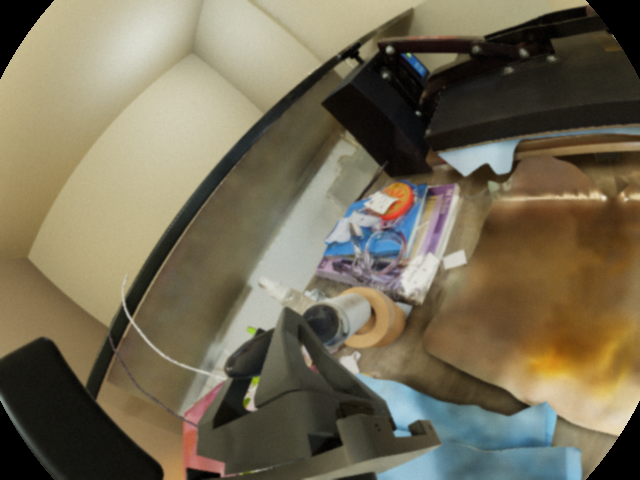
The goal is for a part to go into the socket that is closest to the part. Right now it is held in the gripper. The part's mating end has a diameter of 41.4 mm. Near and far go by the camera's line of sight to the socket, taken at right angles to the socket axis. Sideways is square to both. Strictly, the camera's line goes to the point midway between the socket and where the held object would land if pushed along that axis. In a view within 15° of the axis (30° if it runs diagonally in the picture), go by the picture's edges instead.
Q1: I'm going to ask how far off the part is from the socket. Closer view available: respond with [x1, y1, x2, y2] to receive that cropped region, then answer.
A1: [280, 260, 400, 380]
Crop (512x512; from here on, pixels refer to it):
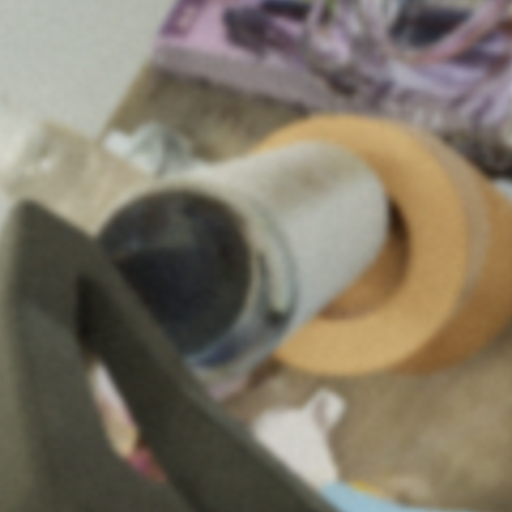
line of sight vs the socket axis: 16.8 degrees
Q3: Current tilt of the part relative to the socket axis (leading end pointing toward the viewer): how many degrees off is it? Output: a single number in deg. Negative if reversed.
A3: -2.5
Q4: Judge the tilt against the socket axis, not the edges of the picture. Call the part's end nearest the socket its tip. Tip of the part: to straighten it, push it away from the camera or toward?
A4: Toward
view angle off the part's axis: 15.5 degrees
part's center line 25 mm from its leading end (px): x=291, y=229
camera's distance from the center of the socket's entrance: 29.6 cm
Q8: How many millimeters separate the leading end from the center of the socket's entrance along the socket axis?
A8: Hard to tell from this far: probably 0 to 24 mm. A closer look would settle it.
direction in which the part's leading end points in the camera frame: [0.36, 0.14, 0.92]
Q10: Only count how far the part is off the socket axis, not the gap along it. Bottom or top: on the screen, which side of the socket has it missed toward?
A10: top
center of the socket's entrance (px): x=335, y=247
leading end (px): x=314, y=215
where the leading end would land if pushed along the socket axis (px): x=322, y=213
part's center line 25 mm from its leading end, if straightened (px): x=284, y=222
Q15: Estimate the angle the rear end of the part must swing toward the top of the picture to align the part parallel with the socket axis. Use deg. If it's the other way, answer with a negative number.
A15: +5.1
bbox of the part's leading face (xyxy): [241, 140, 389, 289]
